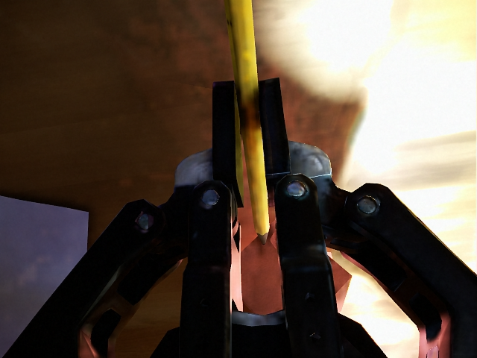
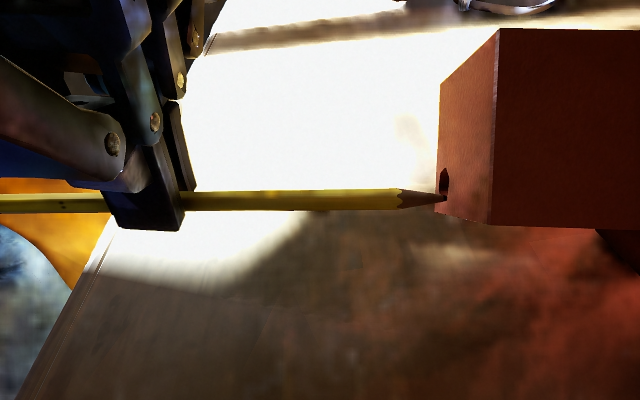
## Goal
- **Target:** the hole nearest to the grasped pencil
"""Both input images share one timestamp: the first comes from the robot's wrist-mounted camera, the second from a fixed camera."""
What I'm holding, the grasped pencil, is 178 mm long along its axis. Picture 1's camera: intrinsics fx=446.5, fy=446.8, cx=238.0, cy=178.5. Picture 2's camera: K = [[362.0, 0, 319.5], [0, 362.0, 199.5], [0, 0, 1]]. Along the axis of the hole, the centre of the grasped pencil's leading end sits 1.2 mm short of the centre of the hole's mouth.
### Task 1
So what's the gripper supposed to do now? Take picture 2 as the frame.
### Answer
Swing the grasped pencil's tail end 3° toward the top of the picture and 3° nearer to the camera, pivoting on its leading end. Move the grasped pencil 5 mm toward the top of the picture and 9 mm further from the camera. Then guide it straight in.
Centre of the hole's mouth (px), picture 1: (281, 239)
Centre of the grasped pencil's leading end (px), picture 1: (263, 243)
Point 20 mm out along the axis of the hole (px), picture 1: (280, 222)
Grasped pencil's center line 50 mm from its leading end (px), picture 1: (257, 189)
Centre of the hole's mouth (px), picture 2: (443, 184)
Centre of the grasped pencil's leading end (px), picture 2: (447, 198)
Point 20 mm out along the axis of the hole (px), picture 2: (387, 182)
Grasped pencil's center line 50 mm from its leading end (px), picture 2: (299, 200)
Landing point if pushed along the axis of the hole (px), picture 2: (451, 198)
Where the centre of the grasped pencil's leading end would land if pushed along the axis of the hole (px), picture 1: (263, 244)
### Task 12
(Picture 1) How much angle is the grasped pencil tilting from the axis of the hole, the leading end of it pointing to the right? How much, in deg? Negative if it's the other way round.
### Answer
-1
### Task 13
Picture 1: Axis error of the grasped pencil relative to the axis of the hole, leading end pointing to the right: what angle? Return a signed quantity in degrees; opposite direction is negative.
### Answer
-1
